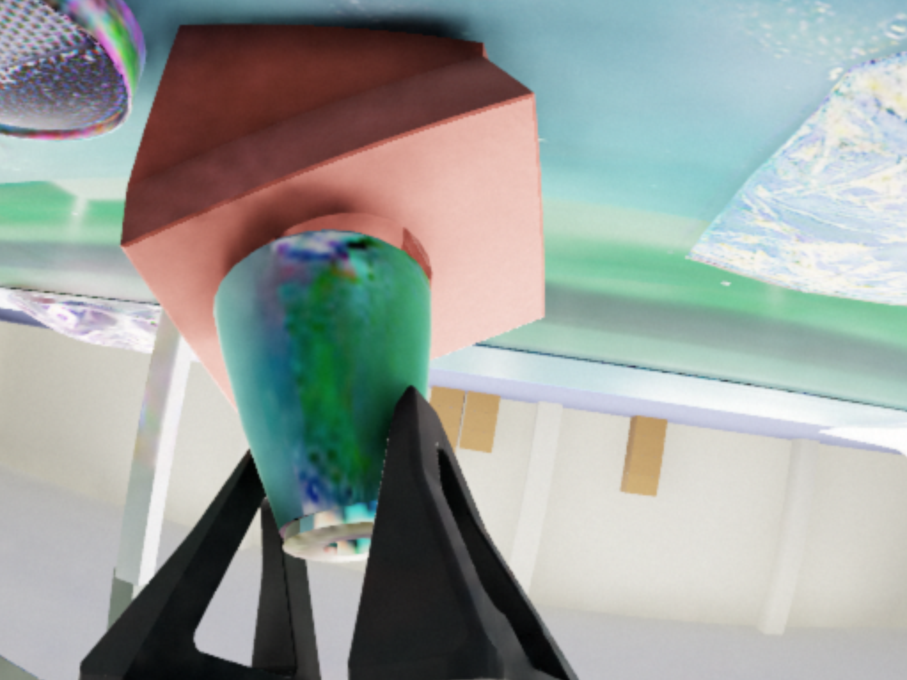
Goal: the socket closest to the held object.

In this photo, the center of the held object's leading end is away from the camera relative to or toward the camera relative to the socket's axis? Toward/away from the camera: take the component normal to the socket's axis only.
Toward
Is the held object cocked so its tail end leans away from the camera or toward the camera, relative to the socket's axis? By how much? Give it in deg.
7° away
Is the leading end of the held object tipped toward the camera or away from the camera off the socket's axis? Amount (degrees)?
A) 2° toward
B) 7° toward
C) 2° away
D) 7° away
B
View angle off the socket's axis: 43°
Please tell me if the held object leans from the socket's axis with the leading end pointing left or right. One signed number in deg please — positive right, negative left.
10
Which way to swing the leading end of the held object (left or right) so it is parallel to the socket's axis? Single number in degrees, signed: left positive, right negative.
10
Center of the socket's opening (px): [335, 300]
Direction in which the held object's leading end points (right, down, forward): [-0.07, -0.82, 0.57]
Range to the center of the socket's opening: 18.0 cm
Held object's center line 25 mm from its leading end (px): [328, 372]
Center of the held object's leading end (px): [322, 300]
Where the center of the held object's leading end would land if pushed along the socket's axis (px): [316, 283]
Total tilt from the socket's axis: 12°
